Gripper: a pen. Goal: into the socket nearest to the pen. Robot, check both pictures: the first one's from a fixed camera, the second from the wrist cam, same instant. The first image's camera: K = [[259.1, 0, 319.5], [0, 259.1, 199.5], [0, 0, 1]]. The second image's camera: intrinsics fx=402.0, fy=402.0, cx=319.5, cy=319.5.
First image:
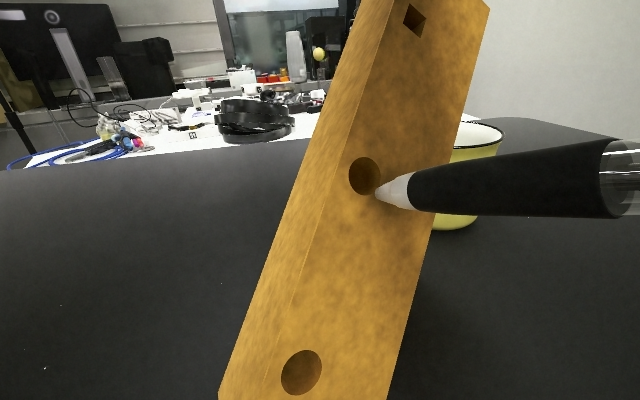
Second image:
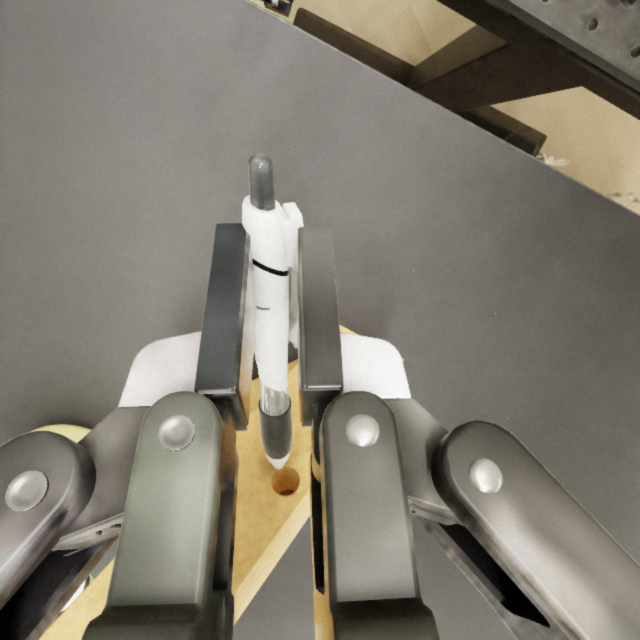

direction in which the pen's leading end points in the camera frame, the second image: [-0.05, 0.67, 0.74]
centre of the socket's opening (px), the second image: (285, 480)
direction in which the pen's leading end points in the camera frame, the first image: [-0.39, 0.02, 0.92]
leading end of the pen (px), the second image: (278, 465)
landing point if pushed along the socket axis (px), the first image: (377, 193)
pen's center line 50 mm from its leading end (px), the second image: (275, 407)
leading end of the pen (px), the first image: (379, 193)

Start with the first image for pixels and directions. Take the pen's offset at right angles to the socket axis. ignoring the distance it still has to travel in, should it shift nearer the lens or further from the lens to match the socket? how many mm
nearer the lens, 4.3 mm

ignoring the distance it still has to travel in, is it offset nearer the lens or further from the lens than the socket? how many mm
further from the lens, 4.3 mm
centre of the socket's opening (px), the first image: (365, 176)

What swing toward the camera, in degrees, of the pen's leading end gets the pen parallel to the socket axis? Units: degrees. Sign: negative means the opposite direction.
2

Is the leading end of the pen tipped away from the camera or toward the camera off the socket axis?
away
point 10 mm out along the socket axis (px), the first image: (385, 173)

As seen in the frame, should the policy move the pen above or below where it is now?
Above

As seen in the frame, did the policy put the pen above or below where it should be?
Below
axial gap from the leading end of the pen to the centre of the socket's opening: 0.8 mm
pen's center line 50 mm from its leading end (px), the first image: (586, 180)
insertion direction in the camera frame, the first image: [-0.42, 0.01, 0.91]
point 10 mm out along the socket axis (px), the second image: (284, 471)
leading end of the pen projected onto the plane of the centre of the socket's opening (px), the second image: (278, 465)
